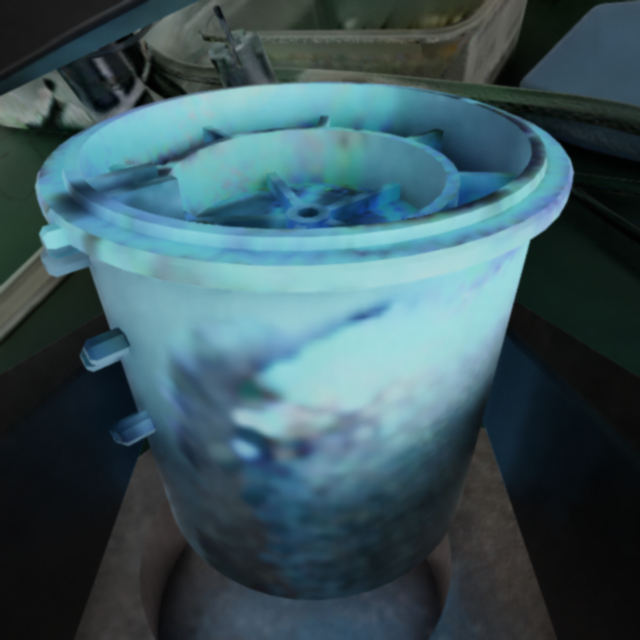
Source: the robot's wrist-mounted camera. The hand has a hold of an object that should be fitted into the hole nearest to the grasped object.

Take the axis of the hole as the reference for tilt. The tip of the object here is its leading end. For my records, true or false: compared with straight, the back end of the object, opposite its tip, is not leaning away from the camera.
True
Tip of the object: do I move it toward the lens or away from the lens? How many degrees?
Toward the lens, 6.9°
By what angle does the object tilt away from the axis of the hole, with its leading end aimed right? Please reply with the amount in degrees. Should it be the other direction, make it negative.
0.5
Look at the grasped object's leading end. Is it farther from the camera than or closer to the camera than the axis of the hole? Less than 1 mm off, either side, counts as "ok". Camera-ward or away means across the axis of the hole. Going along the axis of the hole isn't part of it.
farther
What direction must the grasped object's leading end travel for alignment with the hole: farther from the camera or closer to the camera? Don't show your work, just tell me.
closer
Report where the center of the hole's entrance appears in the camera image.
(296, 534)
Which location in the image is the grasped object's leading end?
(315, 450)
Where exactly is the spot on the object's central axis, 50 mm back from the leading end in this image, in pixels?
(306, 173)
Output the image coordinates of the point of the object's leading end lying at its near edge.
(325, 602)
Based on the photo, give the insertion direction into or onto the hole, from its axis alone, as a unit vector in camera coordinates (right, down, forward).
[0.01, 0.87, 0.50]
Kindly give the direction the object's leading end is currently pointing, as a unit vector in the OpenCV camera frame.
[0.02, 0.80, 0.60]
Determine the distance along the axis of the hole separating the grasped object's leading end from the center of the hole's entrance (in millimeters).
16.9 mm
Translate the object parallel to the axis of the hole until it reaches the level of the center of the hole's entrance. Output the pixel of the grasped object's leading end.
(317, 514)
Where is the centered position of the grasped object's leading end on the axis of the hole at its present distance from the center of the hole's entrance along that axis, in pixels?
(293, 469)
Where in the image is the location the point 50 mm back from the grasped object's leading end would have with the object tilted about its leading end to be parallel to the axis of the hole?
(308, 159)
